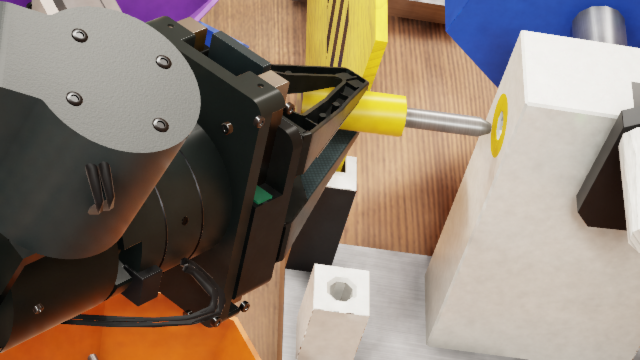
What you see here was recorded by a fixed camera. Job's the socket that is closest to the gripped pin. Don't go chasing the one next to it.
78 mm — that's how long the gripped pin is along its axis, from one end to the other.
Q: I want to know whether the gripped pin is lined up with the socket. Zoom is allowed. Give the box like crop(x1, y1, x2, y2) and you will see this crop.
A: crop(410, 80, 510, 180)
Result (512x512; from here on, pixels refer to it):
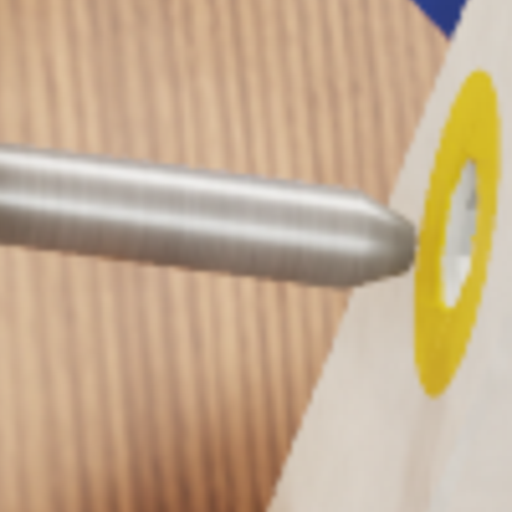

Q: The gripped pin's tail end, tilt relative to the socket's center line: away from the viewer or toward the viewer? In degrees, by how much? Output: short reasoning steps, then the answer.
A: Leading end at x=411, y=248
30 mm back along its center line: x=38, y=198
If it were straight, that would be at x=36, y=194
The difference has a component of 2.0 px toward the viewer
At about 2.38 px/mm, that's 2.0 / 2.38 = 0.8 mm
Its tail end leans asin(0.8 / 30) = 2° that way, so its leading end points away from the viewer
So: toward, 2°

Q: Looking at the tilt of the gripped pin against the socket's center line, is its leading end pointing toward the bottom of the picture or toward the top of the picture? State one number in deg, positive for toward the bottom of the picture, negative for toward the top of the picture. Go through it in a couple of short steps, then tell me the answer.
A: Leading end at x=411, y=248
30 mm back along its center line: x=38, y=198
If it were straight, that would be at x=36, y=194
The difference has a component of 4.2 px toward the bottom of the picture
At about 12.91 px/mm, that's 4.2 / 12.91 = 0.3 mm
Its tail end leans asin(0.3 / 30) = 1° that way, so its leading end points toward the top of the picture
So: -1
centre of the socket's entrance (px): x=456, y=233
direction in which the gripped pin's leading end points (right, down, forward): [0.98, 0.12, 0.17]
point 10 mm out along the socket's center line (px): x=332, y=215
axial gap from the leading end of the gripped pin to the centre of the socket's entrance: 3.7 mm
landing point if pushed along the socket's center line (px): x=457, y=254
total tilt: 2°
